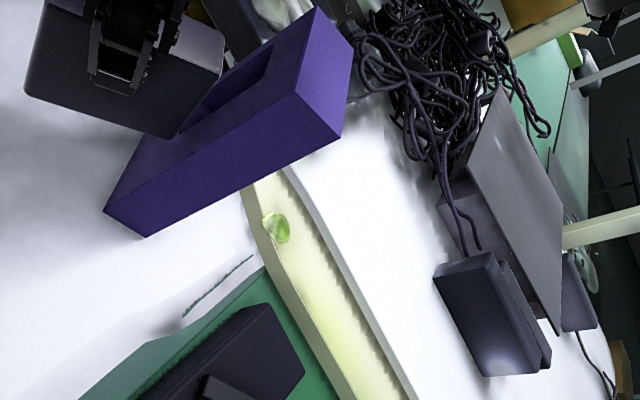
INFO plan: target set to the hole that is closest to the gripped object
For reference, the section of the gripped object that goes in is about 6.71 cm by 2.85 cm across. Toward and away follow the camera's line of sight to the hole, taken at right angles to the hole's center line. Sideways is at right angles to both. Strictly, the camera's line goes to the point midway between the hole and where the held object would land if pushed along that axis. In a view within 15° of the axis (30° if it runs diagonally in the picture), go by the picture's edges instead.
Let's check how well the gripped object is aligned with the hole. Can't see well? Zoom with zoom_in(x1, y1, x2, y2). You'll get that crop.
zoom_in(0, 0, 370, 370)
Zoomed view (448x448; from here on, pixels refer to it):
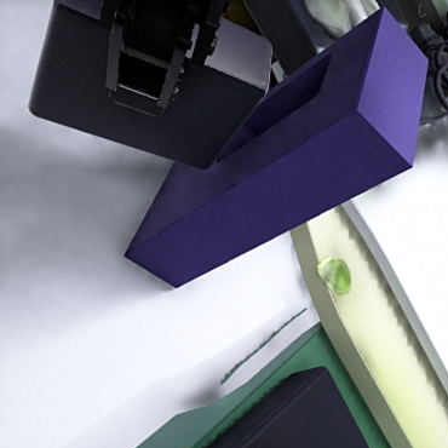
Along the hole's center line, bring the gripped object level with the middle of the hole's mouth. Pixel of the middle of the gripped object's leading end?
(263,132)
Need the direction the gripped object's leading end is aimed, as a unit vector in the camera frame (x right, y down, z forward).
[0.81, 0.25, 0.53]
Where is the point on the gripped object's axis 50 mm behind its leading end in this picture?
(116,63)
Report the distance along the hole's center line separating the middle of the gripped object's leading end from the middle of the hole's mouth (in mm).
13.5 mm
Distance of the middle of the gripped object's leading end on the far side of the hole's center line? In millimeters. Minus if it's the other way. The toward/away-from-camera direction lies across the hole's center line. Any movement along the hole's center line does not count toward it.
-13.0
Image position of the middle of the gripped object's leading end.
(239,111)
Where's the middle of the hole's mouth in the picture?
(271,110)
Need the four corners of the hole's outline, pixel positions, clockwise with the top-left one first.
(234,122), (333,50), (318,95), (213,166)
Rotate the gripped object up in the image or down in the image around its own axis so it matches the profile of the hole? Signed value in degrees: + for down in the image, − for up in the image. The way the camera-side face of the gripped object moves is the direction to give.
-3
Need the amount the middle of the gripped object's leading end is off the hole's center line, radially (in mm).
16.4 mm
